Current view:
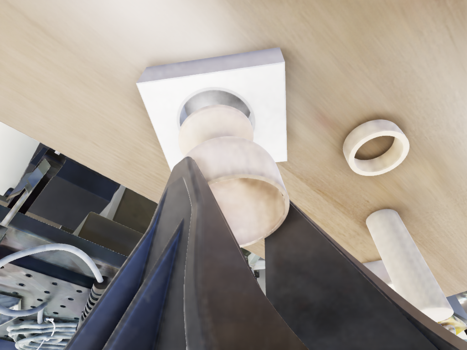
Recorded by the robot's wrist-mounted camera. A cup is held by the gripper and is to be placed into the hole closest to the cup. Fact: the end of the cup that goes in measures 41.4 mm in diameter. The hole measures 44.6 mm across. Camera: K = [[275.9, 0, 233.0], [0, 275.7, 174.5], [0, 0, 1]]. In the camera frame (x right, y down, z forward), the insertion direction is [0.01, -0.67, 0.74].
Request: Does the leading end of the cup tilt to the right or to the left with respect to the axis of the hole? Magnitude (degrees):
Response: 11° left
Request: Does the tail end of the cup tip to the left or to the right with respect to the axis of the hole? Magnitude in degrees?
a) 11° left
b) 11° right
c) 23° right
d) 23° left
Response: b
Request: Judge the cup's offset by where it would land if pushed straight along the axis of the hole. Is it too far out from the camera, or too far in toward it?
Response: Too far in toward the camera, 3.0 mm.
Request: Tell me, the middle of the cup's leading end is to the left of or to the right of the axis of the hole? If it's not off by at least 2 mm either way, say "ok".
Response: ok
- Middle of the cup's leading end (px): (216, 137)
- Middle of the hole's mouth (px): (216, 124)
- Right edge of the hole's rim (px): (251, 128)
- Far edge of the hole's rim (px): (213, 152)
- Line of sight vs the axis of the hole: 32°
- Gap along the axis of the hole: 19.1 mm
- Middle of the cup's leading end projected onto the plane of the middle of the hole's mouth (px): (217, 119)
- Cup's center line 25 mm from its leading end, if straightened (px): (213, 166)
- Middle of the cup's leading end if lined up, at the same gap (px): (214, 142)
